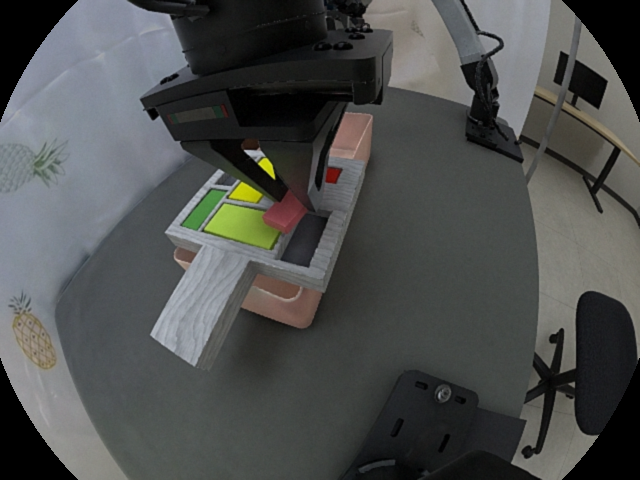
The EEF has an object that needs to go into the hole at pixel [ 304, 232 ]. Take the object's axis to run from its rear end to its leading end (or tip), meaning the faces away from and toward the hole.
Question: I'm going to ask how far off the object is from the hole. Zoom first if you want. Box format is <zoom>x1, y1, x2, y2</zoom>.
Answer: <zoom>230, 150, 390, 310</zoom>
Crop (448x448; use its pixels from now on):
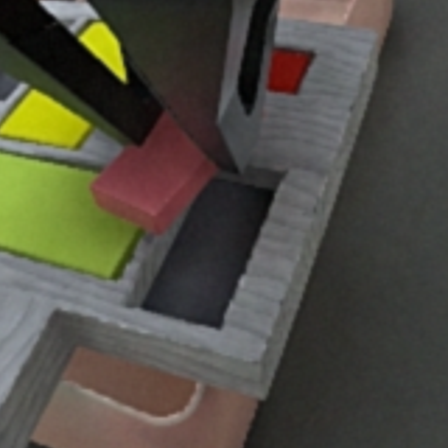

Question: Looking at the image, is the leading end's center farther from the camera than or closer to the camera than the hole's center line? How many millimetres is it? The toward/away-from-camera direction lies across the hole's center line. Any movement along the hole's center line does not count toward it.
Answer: 18.6 mm farther

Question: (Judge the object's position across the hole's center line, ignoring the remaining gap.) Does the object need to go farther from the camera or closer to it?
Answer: Closer to the camera, by 18.6 mm.

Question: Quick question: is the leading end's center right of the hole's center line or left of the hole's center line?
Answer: Left

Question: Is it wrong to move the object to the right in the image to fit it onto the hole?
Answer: No

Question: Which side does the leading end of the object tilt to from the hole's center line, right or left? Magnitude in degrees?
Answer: 0.7° right

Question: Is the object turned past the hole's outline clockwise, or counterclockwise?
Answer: clockwise

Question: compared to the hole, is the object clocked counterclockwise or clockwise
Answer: clockwise
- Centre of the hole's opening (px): (209, 231)
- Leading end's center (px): (184, 160)
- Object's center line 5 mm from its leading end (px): (180, 144)
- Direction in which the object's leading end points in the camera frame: [0.09, 0.61, 0.79]
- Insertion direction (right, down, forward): [0.08, 0.61, 0.79]

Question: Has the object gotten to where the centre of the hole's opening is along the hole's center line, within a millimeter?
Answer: No
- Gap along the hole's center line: 5.3 mm
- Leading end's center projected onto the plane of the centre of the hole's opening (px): (187, 176)
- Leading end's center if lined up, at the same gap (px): (205, 215)
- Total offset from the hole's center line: 18.7 mm
